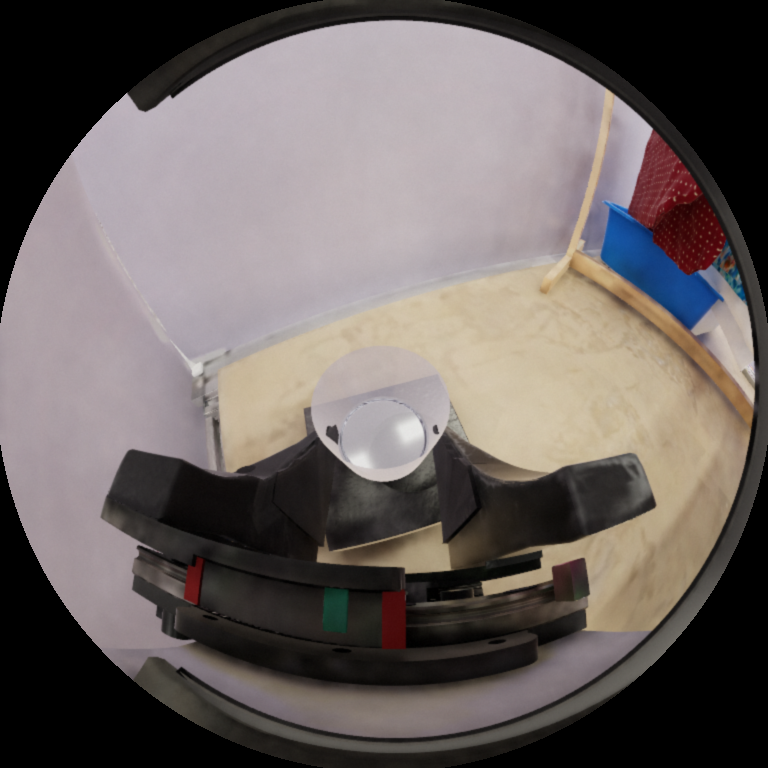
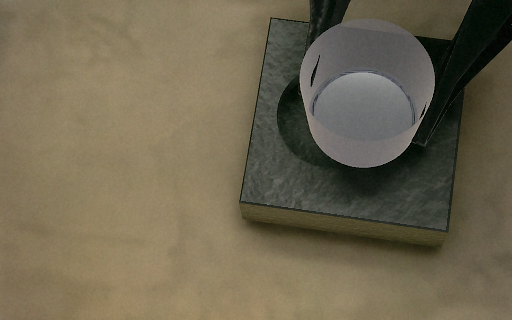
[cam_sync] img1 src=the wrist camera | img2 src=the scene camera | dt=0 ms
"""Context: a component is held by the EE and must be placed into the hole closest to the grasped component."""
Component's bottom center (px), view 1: (383, 437)
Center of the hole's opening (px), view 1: (410, 449)
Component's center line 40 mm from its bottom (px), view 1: (380, 405)
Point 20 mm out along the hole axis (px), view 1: (411, 437)
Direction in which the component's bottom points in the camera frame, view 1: [0.03, 0.53, 0.85]
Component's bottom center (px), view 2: (362, 117)
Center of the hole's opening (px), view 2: (331, 115)
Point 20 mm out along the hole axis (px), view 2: (332, 101)
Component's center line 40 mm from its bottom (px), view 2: (366, 83)
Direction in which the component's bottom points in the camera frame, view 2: [0.04, 0.35, 0.94]
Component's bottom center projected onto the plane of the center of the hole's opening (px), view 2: (361, 130)
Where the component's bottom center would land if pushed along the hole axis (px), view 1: (384, 448)

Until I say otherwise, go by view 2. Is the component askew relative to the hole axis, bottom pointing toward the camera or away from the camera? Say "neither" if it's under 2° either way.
Toward

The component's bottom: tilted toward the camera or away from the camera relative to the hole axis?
Toward

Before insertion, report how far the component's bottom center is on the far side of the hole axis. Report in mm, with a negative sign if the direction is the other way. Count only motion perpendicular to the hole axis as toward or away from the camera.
-6.4

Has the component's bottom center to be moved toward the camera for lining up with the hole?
No

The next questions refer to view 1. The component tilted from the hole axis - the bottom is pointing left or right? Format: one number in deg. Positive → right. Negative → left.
-1
